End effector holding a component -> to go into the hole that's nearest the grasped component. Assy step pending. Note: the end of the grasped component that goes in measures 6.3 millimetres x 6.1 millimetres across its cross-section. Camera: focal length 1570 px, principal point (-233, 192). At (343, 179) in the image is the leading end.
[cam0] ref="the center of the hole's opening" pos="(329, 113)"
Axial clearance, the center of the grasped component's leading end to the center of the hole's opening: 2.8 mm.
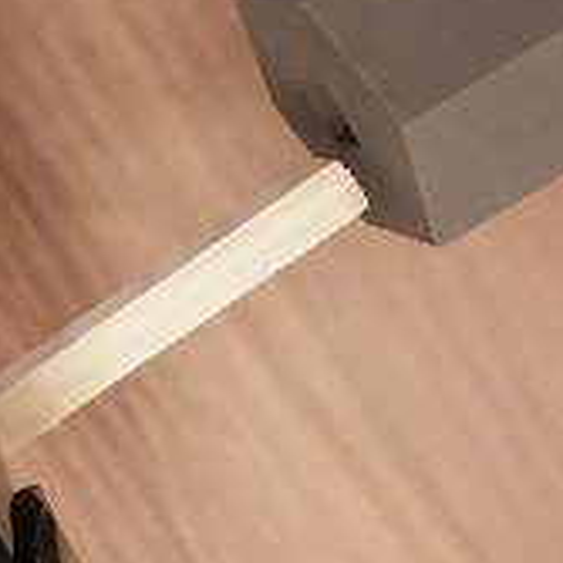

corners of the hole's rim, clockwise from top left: (298, 81), (325, 84), (361, 148), (333, 141)
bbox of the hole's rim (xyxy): [298, 81, 361, 148]
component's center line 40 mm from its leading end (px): (36, 394)
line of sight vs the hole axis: 74.1°
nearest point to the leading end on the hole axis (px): (307, 127)
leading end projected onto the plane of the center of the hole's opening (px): (366, 165)

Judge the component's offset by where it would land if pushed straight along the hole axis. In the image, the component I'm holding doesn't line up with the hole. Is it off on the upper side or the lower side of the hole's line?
lower

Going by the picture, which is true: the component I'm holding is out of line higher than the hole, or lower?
lower

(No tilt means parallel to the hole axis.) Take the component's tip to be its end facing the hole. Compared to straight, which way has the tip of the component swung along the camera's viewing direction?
Away from the camera

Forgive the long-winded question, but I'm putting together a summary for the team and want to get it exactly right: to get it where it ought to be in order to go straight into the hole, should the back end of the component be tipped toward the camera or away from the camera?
Away

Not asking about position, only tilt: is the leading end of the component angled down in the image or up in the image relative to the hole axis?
up

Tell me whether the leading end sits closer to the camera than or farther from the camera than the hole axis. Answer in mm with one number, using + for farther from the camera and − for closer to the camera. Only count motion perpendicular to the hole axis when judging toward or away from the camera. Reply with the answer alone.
-0.5
